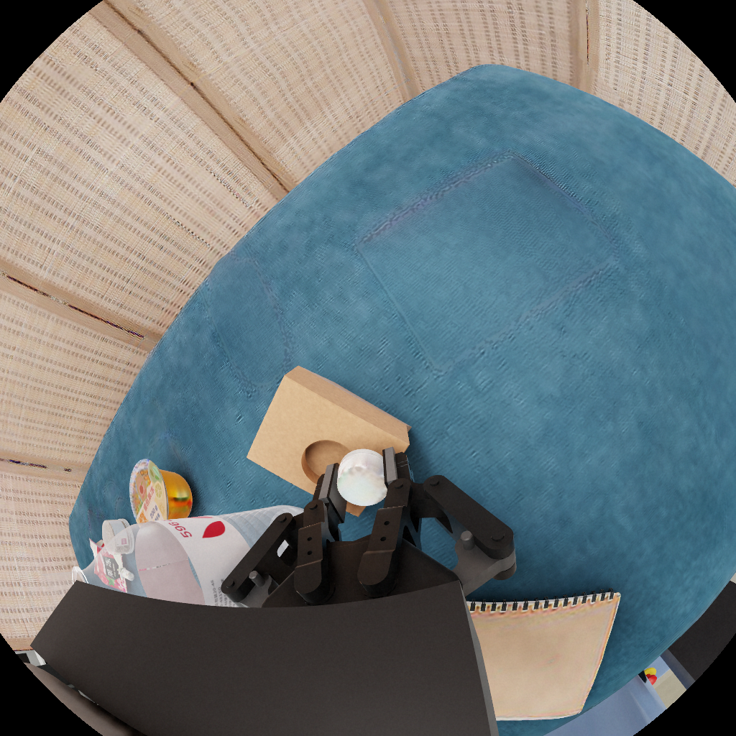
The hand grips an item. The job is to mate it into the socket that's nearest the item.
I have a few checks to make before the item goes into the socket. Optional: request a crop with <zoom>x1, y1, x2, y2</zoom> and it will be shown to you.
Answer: <zoom>220, 370, 470, 620</zoom>
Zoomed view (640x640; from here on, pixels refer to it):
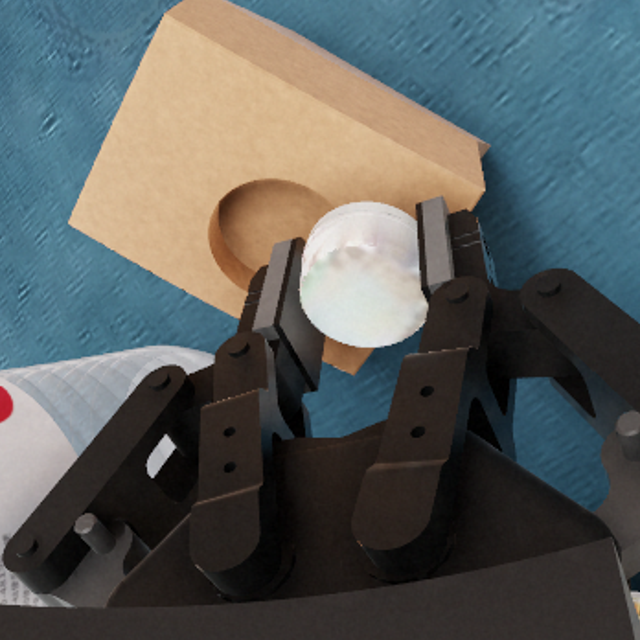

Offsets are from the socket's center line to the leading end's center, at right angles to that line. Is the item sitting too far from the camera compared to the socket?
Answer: No

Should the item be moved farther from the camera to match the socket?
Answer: Yes

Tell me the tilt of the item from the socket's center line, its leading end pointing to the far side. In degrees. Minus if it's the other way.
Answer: -2

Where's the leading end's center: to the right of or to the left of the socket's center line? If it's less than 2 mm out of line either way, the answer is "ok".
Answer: right

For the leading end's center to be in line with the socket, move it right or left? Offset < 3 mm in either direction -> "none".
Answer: left

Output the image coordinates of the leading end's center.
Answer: (368, 254)

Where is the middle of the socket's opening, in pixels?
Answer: (278, 243)

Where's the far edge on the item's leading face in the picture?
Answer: (355, 303)

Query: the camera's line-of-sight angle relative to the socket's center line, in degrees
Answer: 31 degrees

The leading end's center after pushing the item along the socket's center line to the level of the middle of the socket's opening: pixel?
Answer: (370, 238)

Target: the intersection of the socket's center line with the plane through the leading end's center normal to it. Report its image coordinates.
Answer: (272, 259)
